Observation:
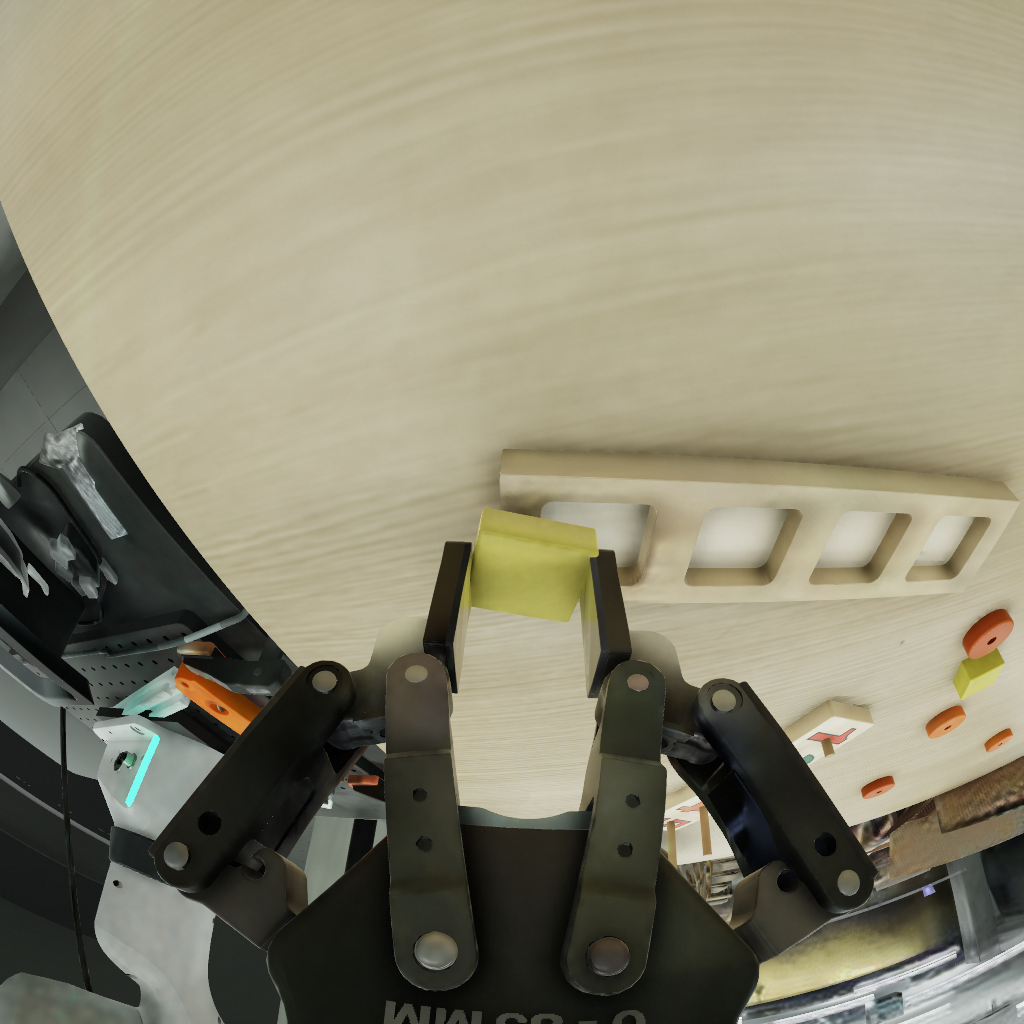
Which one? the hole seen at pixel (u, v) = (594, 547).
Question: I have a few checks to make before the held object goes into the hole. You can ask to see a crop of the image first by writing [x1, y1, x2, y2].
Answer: [320, 260, 790, 730]
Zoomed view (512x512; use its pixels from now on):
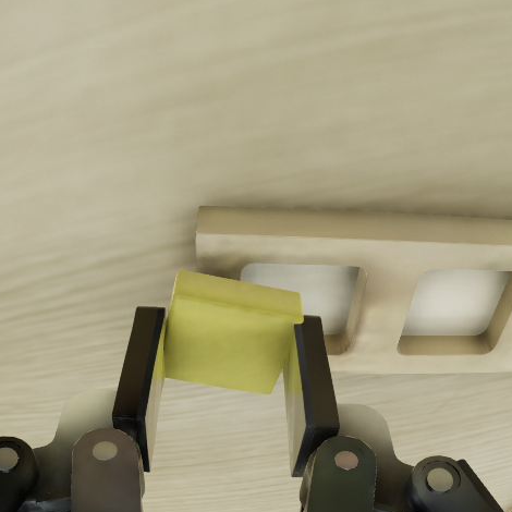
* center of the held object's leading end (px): (227, 321)
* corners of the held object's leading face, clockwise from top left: (178, 267), (301, 291), (269, 367), (160, 348)
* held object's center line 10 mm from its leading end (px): (226, 348)
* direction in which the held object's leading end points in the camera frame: [0.05, -0.62, 0.78]
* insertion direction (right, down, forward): [0.04, -0.64, 0.77]
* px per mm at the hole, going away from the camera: 2.5
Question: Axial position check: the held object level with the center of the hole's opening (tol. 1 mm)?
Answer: no
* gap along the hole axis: 11.7 mm
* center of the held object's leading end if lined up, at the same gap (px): (302, 342)
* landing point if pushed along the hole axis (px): (228, 292)
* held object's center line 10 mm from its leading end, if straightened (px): (226, 349)
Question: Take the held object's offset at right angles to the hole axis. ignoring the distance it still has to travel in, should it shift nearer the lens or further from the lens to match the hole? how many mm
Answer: further from the lens, 9.6 mm
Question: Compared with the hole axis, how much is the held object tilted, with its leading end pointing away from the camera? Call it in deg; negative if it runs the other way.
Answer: 1
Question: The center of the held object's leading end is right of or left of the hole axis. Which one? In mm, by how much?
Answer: 20.0 mm left
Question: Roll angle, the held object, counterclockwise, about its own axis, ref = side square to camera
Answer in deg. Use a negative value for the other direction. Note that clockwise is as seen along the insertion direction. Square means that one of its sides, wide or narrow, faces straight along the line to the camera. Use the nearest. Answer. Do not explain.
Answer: -12
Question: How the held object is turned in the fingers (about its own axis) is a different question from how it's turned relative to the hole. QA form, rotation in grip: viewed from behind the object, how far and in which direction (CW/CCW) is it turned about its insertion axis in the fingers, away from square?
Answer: 10° CW
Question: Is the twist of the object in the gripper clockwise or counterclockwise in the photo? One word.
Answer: clockwise
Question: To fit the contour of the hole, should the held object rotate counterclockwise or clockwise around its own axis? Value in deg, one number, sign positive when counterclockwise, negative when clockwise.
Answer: 12
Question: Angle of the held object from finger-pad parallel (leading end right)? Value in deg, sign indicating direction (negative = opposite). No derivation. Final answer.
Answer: 0
